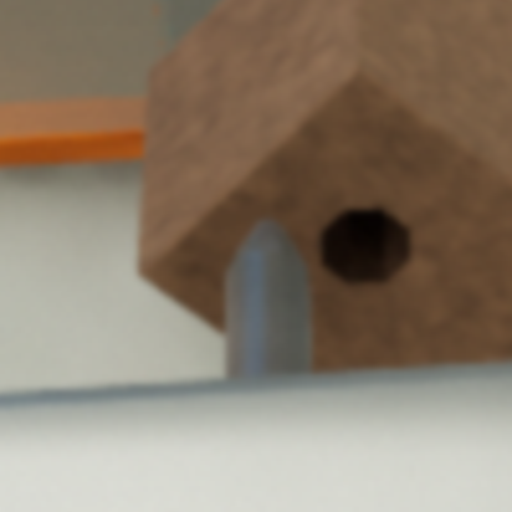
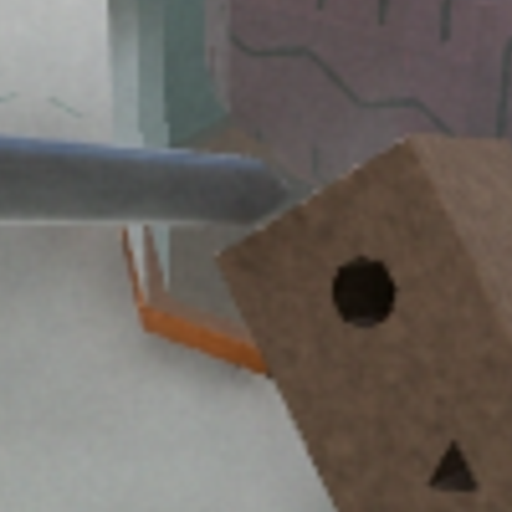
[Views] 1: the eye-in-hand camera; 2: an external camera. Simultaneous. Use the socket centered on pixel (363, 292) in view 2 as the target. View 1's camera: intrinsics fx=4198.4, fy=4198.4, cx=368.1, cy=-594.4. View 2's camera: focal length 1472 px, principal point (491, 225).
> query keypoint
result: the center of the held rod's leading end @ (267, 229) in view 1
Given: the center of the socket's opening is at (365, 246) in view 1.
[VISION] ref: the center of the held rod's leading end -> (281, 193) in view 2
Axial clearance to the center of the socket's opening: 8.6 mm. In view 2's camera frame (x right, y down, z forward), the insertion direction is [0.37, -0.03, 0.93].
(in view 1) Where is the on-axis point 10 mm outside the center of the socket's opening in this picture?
(367, 327)
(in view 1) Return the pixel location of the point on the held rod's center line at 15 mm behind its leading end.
(268, 348)
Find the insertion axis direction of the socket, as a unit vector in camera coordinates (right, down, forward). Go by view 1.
[-0.01, -0.43, 0.90]
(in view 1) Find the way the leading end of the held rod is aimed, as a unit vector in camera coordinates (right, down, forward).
[-0.03, -0.39, 0.92]
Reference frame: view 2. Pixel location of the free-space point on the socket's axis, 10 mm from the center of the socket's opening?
(316, 300)
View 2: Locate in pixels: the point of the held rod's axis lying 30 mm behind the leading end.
(95, 183)
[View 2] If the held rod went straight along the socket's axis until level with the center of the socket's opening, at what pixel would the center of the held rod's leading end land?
(324, 192)
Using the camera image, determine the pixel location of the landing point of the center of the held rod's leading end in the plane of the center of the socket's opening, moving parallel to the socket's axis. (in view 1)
(268, 161)
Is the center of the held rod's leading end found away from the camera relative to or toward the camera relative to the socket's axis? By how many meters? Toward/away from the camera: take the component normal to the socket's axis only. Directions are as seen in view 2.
Away, 0.003 m
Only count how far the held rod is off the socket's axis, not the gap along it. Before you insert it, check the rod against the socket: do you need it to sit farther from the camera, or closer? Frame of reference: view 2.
Closer
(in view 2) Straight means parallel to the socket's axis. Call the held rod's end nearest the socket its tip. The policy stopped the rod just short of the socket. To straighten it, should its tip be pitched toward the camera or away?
Its tip should be pitched toward the camera.
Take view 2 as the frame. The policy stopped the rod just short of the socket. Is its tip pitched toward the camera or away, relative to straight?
Its tip is pitched away from the camera.
